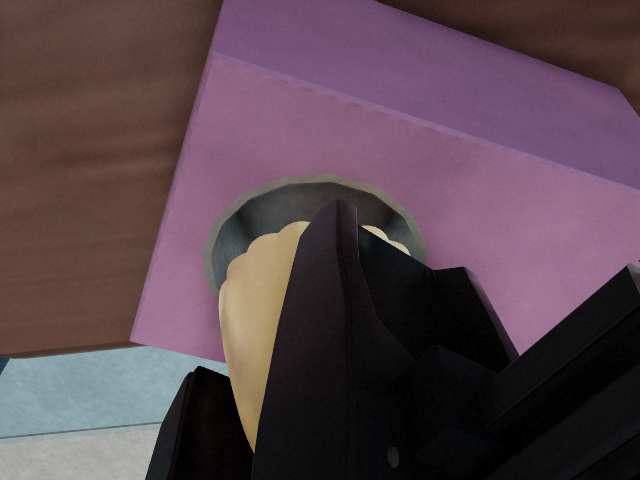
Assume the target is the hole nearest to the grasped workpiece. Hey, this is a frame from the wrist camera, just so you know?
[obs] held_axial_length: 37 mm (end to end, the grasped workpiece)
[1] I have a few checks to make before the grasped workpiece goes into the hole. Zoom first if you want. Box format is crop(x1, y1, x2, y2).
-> crop(200, 30, 540, 370)
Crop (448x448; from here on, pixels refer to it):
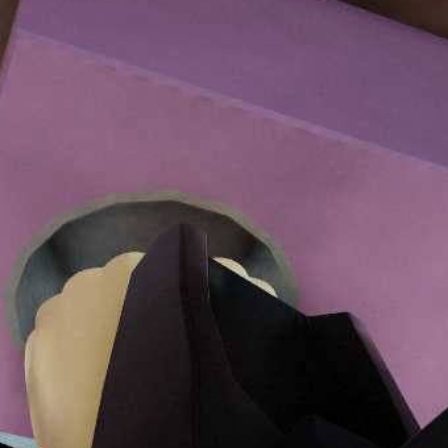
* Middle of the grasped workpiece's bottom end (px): (159, 347)
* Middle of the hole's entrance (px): (152, 315)
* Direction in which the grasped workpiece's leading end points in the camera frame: [-0.08, -0.65, 0.75]
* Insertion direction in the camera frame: [-0.01, -0.62, 0.79]
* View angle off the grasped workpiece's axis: 45°
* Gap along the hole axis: 2.5 mm
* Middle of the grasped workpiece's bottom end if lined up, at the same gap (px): (152, 329)
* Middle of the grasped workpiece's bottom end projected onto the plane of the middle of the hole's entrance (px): (158, 333)

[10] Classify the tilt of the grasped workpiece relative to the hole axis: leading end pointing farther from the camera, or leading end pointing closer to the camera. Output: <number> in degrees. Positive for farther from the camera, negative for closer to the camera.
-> -3

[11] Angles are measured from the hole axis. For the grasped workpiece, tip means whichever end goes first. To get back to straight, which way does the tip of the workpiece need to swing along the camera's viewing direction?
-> Away from the camera

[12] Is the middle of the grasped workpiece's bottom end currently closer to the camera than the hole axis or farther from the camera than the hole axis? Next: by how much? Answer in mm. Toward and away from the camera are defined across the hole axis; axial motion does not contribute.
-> 2.8 mm farther

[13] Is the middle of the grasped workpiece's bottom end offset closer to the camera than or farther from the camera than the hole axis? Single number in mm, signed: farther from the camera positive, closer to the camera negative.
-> 2.8

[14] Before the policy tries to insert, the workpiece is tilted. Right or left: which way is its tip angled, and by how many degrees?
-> Left, 4 degrees
